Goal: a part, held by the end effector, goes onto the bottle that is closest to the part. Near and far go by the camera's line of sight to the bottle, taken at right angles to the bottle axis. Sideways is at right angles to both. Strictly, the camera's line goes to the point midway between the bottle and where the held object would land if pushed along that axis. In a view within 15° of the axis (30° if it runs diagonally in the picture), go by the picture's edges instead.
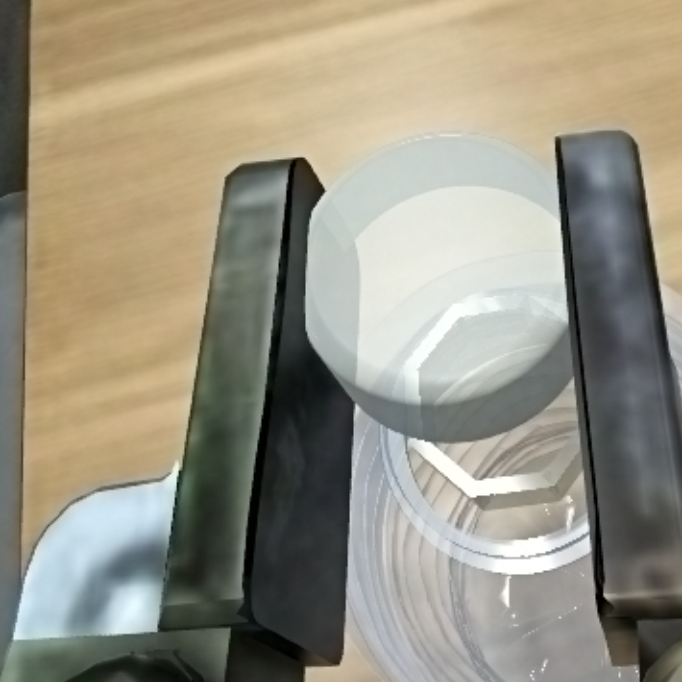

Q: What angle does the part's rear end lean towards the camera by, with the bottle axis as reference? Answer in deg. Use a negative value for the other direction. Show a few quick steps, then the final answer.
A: Lower end at (456, 304)
10 mm back along its center line: (437, 255)
If it were straight, that would be at (437, 264)
The difference has a component of 8.0 px away from the camera
At about 10.89 px/mm, that's 8.0 / 10.89 = 0.7 mm
Its rear end leans asin(0.7 / 10) = 4° that way, so its lower end points towards the camera
Final answer: -4
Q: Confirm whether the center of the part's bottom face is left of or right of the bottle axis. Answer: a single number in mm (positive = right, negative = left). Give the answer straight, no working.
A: 0.0
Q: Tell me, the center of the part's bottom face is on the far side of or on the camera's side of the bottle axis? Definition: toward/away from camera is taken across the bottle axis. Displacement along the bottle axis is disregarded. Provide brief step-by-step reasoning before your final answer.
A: Lower end at (456, 304), bottle at (500, 390)
Gap along the axis ≈ 10.6 mm
Pushed straight on, it lands at (474, 339)
Its miss has a component of 56.9 px away from the camera
Scale that way ≈ 9.88 px/mm
Offset = 56.9 / 9.88 = 5.8 mm
Final answer: Far side
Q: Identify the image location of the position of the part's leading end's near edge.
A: (518, 426)
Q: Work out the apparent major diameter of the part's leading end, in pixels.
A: 275
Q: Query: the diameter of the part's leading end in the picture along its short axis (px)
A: 252
